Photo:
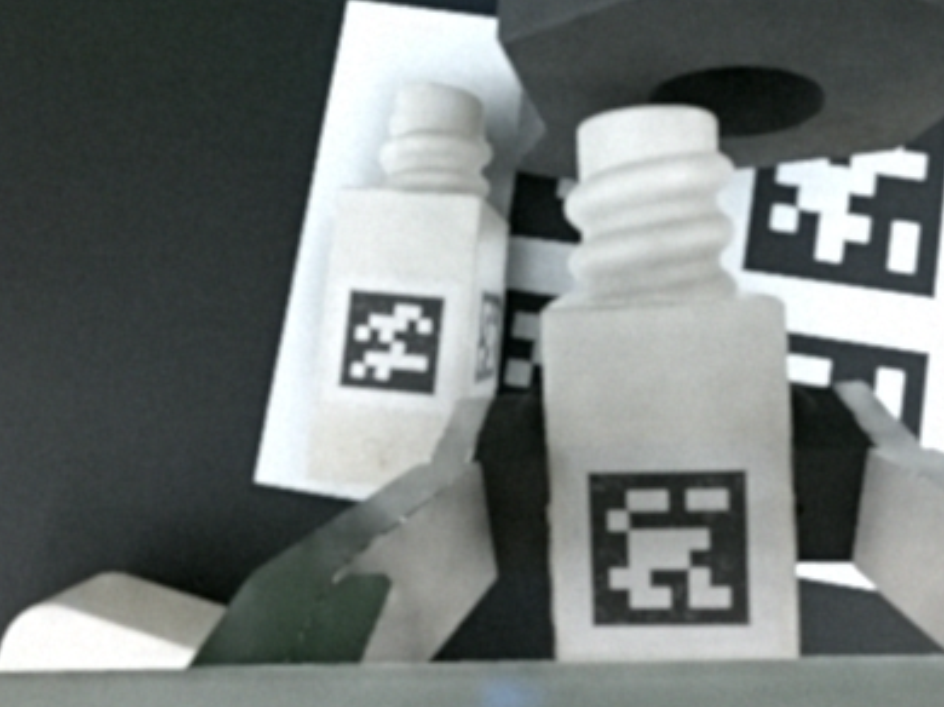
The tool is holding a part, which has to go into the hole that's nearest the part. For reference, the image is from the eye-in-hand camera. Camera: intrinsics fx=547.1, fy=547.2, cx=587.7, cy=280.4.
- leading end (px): (645, 124)
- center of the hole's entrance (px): (731, 107)
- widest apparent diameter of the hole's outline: 182 px
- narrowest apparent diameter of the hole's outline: 72 px
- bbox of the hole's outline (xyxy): [643, 65, 826, 137]
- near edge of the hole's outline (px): (741, 65)
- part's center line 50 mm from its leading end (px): (660, 459)
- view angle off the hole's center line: 67 degrees
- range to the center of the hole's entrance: 8.9 cm
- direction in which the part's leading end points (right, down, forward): [-0.05, -1.00, -0.03]
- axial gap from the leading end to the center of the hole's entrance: 4.0 mm
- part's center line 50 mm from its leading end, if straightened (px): (623, 471)
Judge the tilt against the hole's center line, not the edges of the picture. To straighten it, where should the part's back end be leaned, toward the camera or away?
It should be leaned toward the camera.
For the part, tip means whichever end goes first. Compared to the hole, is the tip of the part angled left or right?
Left.
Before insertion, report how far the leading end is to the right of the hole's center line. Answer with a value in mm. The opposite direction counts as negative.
-12.4
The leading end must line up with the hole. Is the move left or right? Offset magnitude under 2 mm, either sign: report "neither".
right
